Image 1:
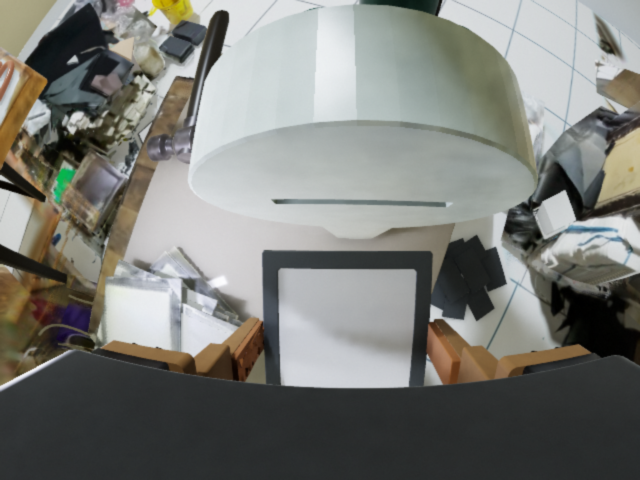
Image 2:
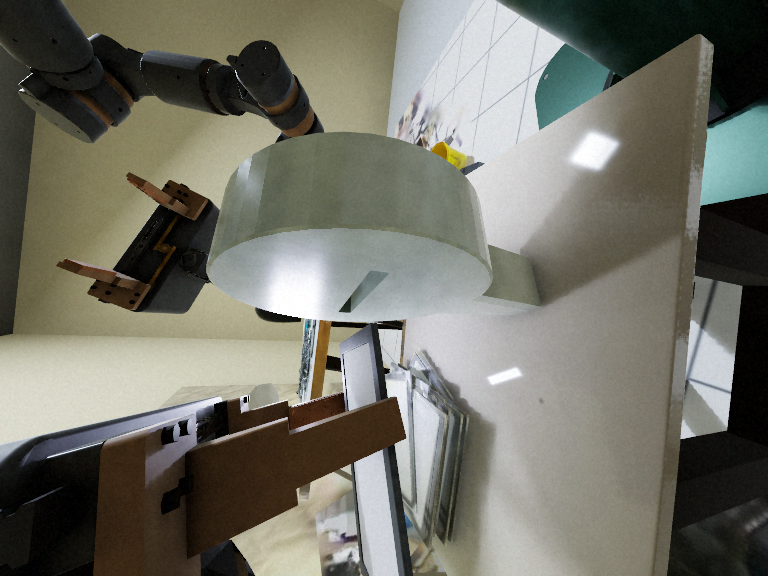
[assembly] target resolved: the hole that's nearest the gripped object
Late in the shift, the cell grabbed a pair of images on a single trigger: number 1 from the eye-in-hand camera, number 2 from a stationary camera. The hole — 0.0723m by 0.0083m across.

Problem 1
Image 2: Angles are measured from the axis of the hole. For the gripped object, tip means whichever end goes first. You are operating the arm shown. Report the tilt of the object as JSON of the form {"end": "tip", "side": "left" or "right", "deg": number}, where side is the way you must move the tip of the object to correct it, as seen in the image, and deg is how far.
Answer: {"end": "tip", "side": "right", "deg": 7.8}
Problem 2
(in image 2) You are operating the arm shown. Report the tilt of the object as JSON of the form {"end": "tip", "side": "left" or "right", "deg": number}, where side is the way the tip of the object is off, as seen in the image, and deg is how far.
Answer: {"end": "tip", "side": "left", "deg": 7.8}
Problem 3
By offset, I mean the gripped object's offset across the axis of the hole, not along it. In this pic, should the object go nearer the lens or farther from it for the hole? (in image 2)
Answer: Nearer
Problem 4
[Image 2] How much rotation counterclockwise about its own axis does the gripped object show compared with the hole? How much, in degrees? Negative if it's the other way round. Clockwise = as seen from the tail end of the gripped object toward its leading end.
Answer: -0.6
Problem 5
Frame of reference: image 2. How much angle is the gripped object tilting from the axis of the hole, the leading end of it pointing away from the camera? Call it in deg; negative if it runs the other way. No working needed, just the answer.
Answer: -1.1
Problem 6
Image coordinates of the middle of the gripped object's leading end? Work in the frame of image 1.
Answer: (347, 250)
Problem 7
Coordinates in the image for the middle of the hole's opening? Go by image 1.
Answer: (362, 202)
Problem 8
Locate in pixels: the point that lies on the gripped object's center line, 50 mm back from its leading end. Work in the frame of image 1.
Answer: (345, 371)
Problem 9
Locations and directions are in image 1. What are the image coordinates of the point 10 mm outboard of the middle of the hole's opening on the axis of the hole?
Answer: (362, 227)
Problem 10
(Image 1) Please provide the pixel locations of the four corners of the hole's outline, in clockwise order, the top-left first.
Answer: (270, 199), (453, 202), (447, 207), (275, 204)
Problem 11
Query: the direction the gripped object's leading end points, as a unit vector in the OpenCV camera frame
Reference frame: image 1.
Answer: [0.00, -1.00, -0.02]
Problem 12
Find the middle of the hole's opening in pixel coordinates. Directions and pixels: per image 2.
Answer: (357, 297)
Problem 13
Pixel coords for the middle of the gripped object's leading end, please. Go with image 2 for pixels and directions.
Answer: (354, 335)
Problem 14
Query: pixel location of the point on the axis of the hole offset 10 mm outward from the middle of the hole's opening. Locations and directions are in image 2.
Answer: (357, 315)
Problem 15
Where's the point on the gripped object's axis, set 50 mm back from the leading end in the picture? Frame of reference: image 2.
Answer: (366, 442)
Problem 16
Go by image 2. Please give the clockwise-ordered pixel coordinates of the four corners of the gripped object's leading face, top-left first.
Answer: (339, 343), (370, 322), (377, 322), (343, 343)
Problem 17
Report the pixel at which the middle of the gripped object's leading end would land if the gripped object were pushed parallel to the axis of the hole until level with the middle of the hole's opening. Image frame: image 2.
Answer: (355, 300)
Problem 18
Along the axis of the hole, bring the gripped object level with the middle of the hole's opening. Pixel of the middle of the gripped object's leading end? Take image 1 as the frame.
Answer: (348, 202)
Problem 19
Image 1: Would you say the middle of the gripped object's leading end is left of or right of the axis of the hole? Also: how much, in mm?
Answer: left, 5.7 mm
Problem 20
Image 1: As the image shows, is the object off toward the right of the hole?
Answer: No
